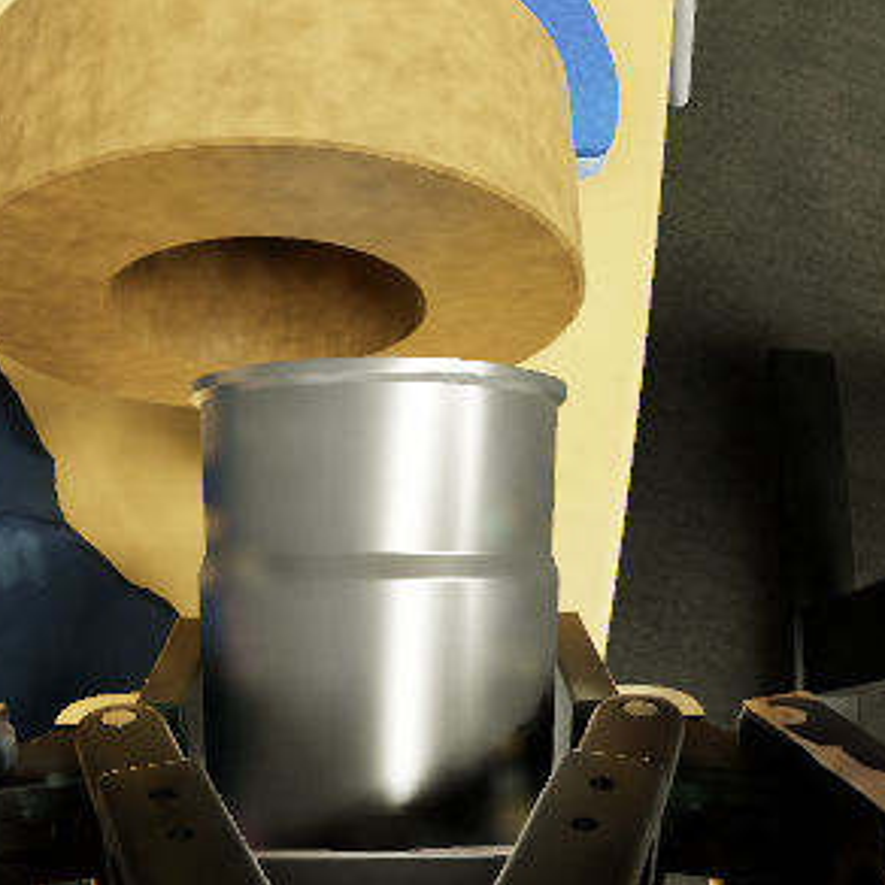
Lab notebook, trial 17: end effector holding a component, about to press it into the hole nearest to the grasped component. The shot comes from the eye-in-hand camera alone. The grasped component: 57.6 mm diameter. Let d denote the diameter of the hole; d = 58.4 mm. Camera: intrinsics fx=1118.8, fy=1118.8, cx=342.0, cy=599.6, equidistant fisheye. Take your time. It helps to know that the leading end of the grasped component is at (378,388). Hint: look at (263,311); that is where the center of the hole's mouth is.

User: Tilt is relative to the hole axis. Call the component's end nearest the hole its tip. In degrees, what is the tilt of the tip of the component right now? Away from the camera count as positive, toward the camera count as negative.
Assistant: -12°
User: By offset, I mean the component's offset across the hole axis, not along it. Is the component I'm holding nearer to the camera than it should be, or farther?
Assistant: It's nearer than it should be.
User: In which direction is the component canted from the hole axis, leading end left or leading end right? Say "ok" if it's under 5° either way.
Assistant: ok
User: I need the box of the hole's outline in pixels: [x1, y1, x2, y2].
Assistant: [100, 236, 427, 368]
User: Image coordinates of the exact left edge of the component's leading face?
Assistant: (190,389)
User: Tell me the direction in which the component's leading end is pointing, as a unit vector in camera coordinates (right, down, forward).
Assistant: [0.00, -1.00, -0.05]
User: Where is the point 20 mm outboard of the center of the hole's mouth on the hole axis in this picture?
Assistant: (261,416)
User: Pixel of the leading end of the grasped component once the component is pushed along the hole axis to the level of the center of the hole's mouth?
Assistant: (377,254)
